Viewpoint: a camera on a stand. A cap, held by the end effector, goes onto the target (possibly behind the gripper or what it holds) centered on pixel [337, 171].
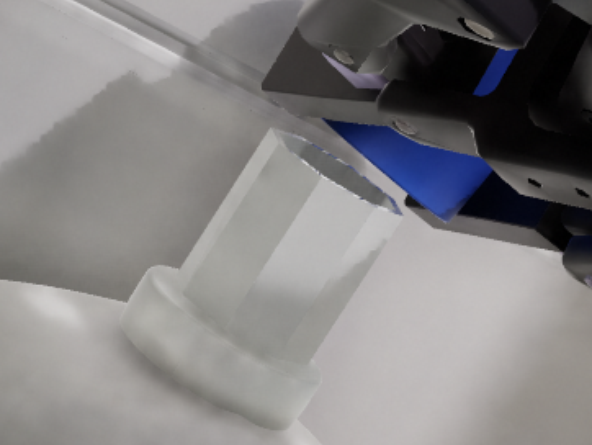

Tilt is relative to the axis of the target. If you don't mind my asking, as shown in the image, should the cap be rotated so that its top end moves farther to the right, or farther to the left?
Its top end should move 7° farther to the left.
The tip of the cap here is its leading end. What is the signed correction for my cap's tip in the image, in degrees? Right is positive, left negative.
7°
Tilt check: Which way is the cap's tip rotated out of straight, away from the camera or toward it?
The tip is rotated 6° toward the camera.
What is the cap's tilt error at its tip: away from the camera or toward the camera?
The tip is off by 6° toward the camera.
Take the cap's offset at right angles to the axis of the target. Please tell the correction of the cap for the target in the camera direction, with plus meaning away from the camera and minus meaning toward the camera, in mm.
-7.7 mm
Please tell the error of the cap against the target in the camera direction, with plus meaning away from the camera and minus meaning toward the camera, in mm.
+7.7 mm
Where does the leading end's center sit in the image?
(375, 162)
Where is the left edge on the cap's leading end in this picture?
(301, 100)
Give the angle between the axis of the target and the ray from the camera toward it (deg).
81°
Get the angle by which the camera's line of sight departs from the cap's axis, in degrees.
88°
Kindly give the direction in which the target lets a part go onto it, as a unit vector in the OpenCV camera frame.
[-0.54, 0.83, 0.13]
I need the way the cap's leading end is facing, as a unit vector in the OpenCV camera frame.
[-0.65, 0.76, 0.02]
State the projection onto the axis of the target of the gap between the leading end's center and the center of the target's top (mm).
3.3 mm
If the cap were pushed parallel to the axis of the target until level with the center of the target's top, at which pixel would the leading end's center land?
(364, 179)
